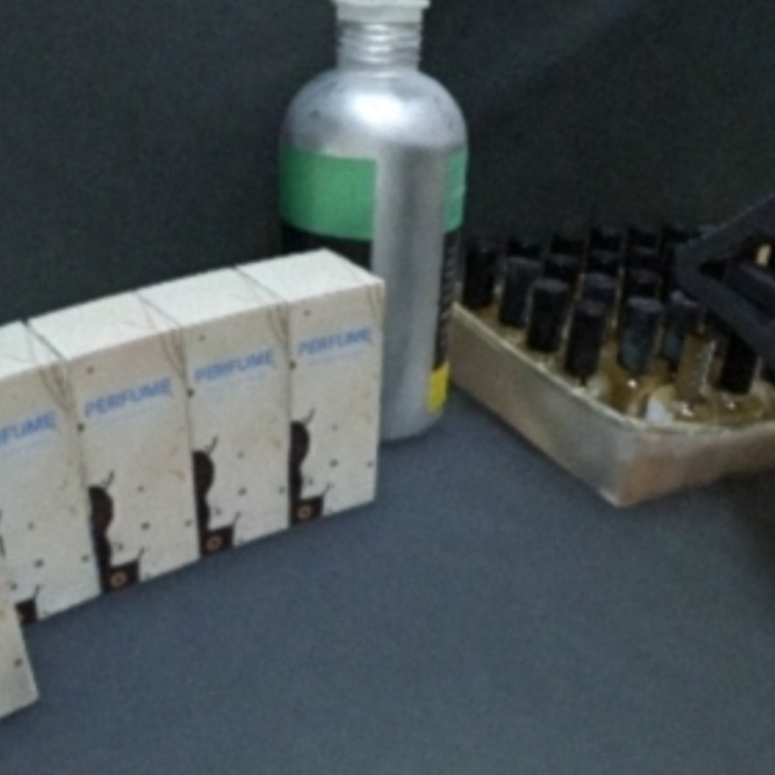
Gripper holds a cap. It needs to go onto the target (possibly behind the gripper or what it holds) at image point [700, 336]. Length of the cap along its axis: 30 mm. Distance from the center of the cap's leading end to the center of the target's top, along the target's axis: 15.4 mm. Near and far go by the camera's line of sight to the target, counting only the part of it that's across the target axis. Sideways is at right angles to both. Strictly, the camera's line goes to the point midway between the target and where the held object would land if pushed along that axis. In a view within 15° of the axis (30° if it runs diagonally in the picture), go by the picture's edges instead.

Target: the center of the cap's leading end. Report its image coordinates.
(700, 298)

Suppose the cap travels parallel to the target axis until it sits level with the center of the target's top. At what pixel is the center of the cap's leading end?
(692, 332)

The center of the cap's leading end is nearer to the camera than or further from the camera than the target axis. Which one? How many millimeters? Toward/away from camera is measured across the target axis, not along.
Hard to tell from this view: somewhere between 4.0 mm nearer and 10.0 mm further. A closer look or another angle would help.
